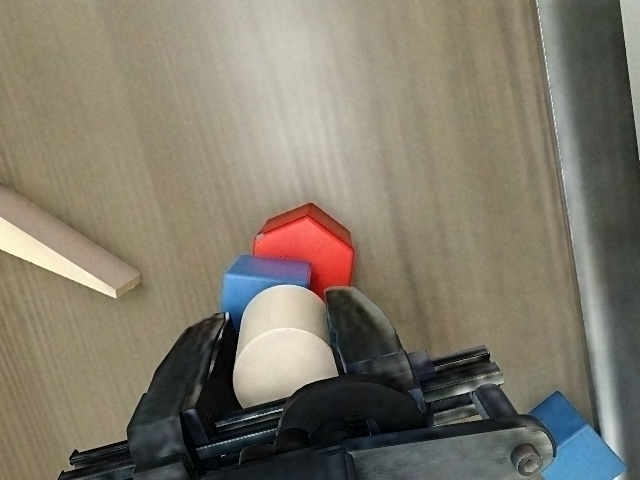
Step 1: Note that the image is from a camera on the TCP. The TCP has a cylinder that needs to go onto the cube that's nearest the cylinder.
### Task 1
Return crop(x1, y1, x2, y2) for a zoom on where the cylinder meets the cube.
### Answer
crop(180, 190, 450, 460)
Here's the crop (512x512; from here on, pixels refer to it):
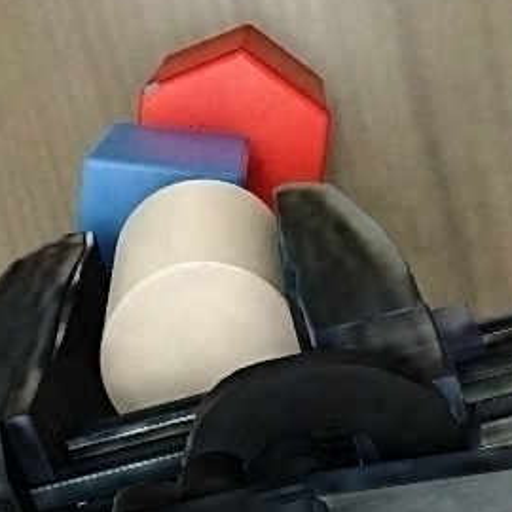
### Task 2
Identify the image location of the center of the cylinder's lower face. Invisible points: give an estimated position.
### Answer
(200, 259)
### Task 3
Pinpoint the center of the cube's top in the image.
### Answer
(154, 250)
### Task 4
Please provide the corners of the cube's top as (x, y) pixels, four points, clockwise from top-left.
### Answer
(80, 154), (245, 174), (224, 342), (65, 323)
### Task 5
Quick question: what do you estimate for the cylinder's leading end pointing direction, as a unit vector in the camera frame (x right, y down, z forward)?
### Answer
[-0.06, -0.31, 0.95]
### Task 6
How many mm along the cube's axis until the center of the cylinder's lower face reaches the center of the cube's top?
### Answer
3 mm
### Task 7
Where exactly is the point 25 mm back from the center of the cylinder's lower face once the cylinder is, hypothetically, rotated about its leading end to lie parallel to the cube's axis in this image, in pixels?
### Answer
(185, 323)
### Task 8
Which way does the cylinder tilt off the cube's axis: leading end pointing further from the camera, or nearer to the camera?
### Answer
Nearer
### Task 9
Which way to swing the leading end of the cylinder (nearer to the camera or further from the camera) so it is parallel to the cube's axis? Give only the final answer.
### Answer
Further
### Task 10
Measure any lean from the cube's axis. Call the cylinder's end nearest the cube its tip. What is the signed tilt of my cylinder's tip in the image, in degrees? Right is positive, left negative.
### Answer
-7°
